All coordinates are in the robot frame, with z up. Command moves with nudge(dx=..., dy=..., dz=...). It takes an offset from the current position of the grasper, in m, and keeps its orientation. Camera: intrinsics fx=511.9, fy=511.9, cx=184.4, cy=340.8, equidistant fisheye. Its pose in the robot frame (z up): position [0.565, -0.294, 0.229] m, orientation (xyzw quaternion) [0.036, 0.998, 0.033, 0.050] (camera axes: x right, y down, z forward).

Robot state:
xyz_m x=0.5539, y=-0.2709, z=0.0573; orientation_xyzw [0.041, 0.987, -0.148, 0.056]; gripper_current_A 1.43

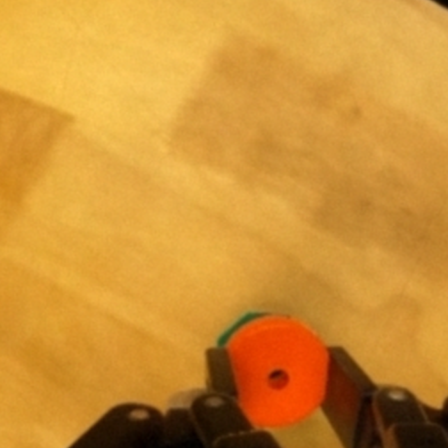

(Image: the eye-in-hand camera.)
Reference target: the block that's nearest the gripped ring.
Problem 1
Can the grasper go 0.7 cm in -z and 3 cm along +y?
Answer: nudge(dx=0.0000, dy=0.0300, dz=-0.0070)

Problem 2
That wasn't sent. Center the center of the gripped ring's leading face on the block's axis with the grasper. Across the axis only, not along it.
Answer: nudge(dx=0.0019, dy=0.0005, dz=0.0000)

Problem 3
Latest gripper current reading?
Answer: 1.43 A
